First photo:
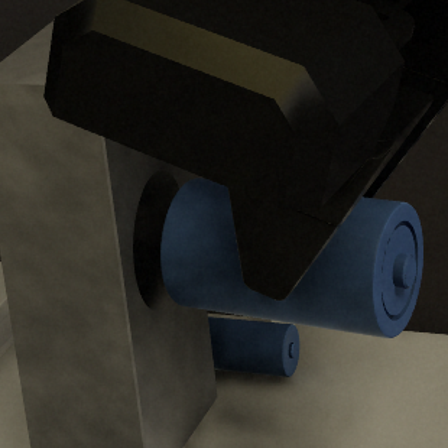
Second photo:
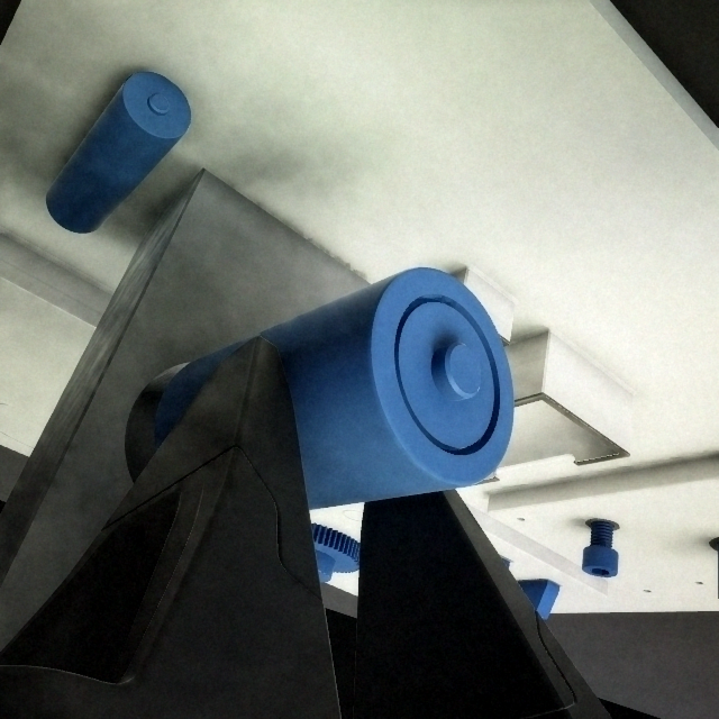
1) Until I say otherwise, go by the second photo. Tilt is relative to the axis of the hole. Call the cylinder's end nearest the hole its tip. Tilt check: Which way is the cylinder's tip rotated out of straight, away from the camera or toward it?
The tip is rotated 6° toward the camera.

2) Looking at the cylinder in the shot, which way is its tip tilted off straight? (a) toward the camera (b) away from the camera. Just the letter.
a

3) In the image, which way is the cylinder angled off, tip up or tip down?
Tip up

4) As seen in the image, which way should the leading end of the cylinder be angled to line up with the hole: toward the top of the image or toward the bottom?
bottom
